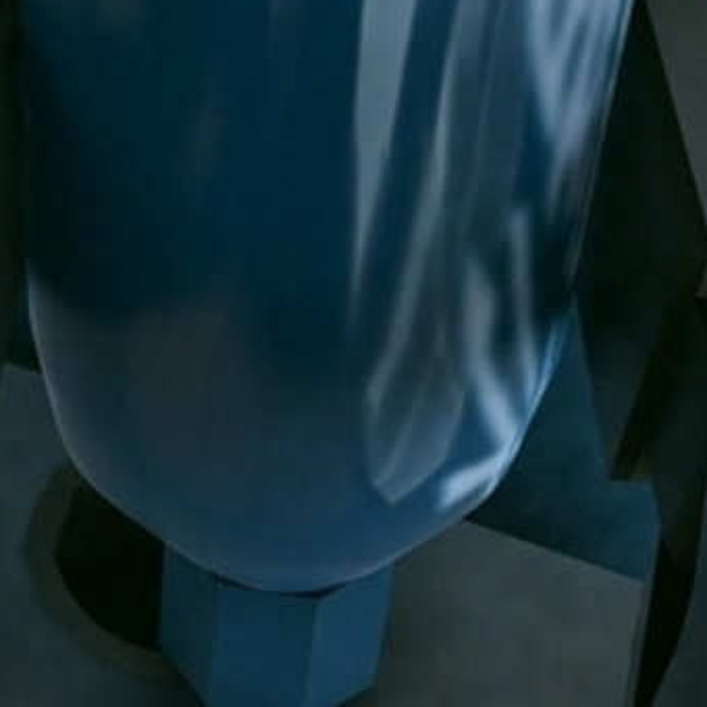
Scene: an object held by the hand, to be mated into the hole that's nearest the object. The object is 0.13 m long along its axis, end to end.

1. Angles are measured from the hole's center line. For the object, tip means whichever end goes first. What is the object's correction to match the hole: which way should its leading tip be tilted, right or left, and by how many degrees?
Left, 14 degrees
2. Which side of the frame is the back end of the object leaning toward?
Left
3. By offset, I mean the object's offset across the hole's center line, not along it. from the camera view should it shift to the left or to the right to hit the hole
to the left
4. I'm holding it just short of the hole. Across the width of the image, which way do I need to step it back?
To the left.
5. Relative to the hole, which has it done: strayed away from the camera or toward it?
toward
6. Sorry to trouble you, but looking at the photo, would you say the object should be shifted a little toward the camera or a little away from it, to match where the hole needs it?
away
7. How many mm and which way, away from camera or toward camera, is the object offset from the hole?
5.6 mm toward the camera.
